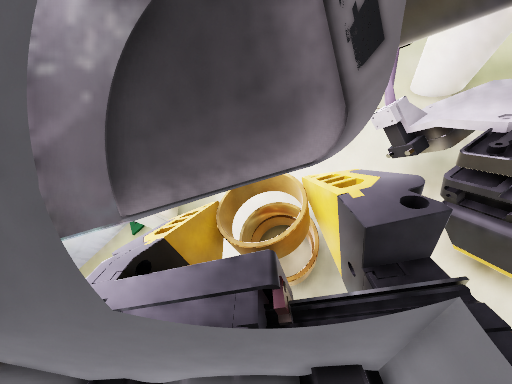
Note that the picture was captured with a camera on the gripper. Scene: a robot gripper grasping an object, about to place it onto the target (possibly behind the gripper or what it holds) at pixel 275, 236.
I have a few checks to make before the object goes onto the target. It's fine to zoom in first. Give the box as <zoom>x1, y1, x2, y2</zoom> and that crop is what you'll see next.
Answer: <zoom>150, 120, 340, 310</zoom>
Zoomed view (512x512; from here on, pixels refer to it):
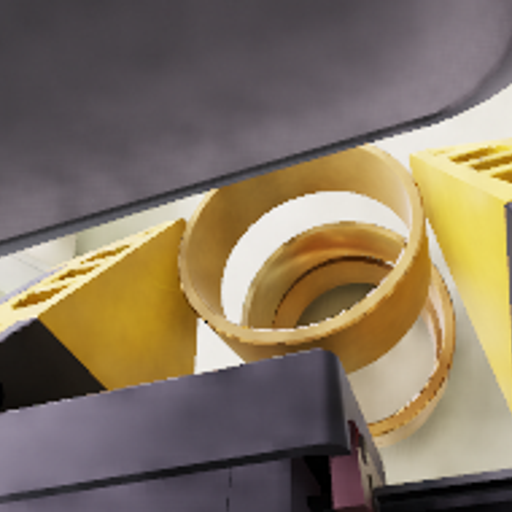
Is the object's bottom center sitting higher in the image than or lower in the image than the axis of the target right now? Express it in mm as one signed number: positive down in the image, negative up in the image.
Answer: -11.4
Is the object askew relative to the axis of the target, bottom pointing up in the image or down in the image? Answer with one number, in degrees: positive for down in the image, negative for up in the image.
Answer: 10
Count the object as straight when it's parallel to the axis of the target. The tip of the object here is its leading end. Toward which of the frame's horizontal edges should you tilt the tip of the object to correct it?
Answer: Toward the top edge
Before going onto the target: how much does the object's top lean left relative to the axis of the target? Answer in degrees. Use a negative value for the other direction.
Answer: 1
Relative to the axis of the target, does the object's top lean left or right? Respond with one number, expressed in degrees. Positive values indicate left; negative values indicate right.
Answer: 1
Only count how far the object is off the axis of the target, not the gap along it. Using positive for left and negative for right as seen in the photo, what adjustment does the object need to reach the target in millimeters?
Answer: -4.4 mm
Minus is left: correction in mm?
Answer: 4.4 mm
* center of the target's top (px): (339, 314)
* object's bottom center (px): (314, 267)
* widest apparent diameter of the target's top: 222 px
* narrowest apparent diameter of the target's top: 215 px
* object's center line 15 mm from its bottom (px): (300, 238)
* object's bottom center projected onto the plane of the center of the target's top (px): (323, 282)
